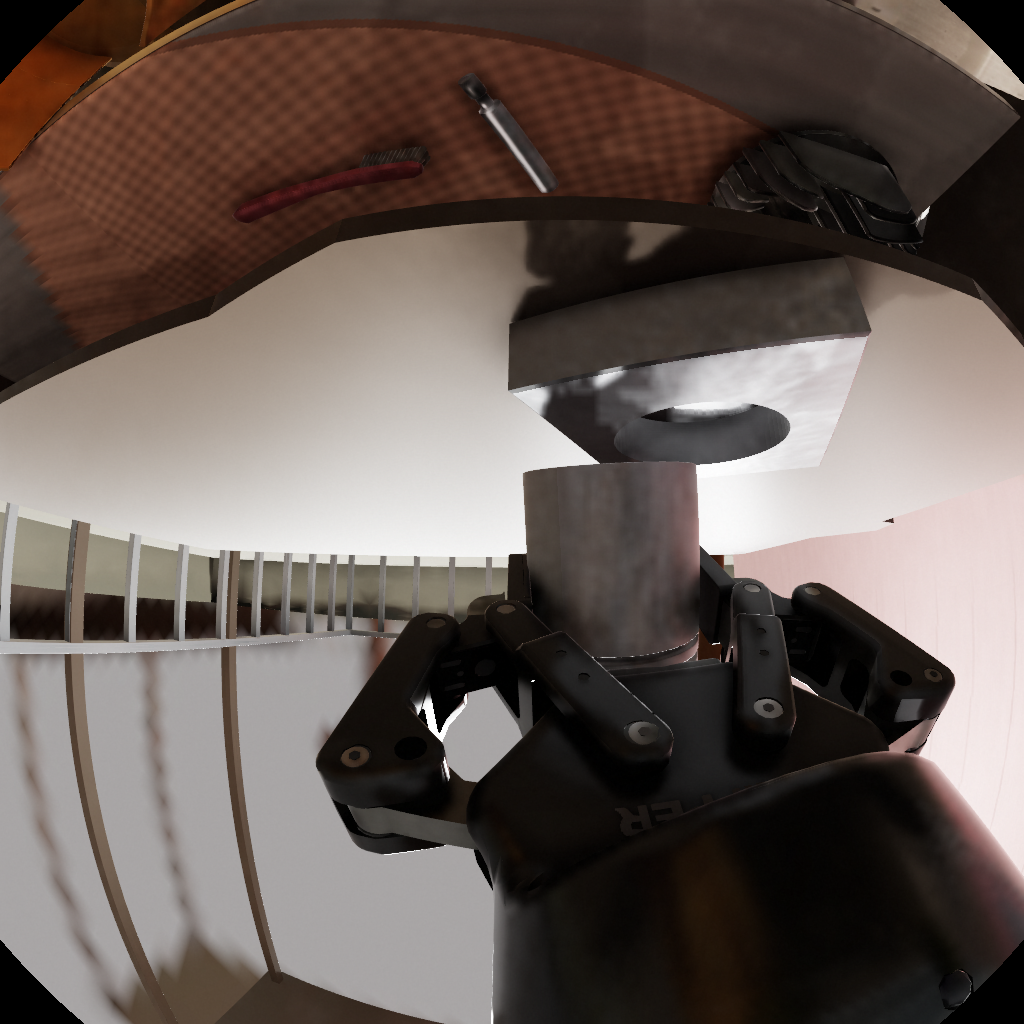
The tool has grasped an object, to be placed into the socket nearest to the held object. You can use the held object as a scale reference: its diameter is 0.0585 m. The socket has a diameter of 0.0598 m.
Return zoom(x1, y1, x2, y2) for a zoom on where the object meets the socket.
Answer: zoom(380, 280, 920, 820)
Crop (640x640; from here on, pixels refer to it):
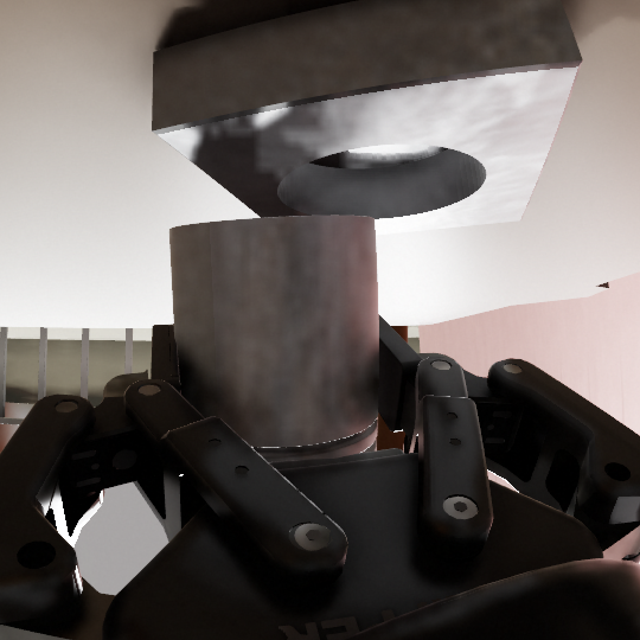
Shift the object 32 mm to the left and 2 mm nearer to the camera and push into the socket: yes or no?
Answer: No. That move goes the wrong way. Tilt the object's tail end 13 deg nearer to the camera, pivoting on its leading end. Shift the object 32 mm to the right and 2 mm nearer to the camera. Then guide it straight in.
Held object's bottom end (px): [271, 223]
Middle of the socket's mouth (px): [382, 188]
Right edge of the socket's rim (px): [483, 183]
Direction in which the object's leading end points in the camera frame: [-0.05, -1.00, -0.03]
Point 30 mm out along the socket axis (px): [391, 295]
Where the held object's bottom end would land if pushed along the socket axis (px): [270, 198]
